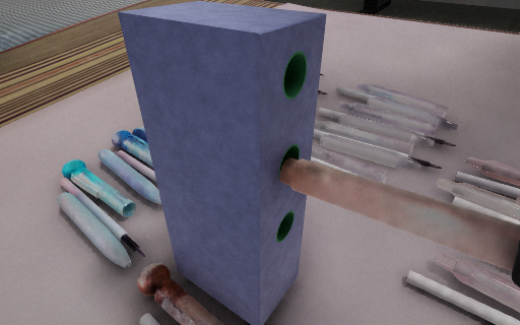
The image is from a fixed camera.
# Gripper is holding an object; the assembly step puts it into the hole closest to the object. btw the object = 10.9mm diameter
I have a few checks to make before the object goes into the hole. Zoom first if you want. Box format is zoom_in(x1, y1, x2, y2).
zoom_in(210, 90, 380, 260)
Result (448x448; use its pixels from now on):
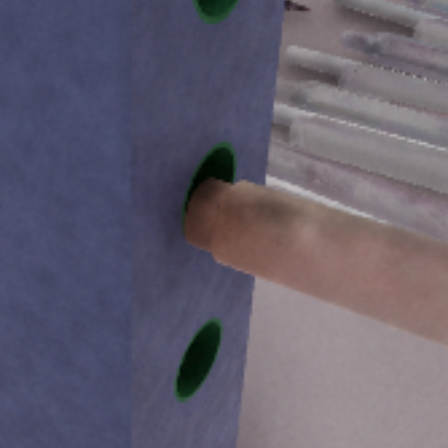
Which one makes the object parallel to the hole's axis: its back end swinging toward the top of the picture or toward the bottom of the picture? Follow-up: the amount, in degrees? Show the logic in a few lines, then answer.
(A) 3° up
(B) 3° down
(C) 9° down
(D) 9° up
Leading end at (203,211)
20 mm back along its center line: (348,260)
If it were straight, that would be at (348,269)
The difference has a component of 7.9 px toward the top of the picture
At about 8.53 px/mm, that's 7.9 / 8.53 = 0.9 mm
Its back end leans asin(0.9 / 20) = 3° that way, so its leading end points toward the bottom of the picture
Answer: B
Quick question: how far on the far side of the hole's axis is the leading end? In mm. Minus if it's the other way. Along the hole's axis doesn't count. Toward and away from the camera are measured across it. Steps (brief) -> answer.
Leading end at (203,211), hole at (210,192)
Gap along the axis ≈ 1.2 mm
Pushed straight in, it lands at (195,208)
Its miss has a component of 7.5 px nearer to the camera
Scale that way ≈ 3.12 px/mm
Offset = 7.5 / 3.12 = 2.4 mm
Answer: -2.4
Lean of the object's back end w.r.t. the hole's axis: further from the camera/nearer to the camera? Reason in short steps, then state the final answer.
If it were straight, the object would be seen about 66° from end-on
It's seen about 63° from end-on
Its back end leans 66 - 63 = 3° nearer to the camera, so its leading end points further from the camera
Answer: nearer
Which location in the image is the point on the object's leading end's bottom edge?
(191,245)
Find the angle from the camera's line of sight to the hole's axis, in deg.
66°
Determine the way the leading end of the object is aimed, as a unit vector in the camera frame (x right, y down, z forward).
[-0.80, -0.27, 0.53]
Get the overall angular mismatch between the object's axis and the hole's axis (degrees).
4°
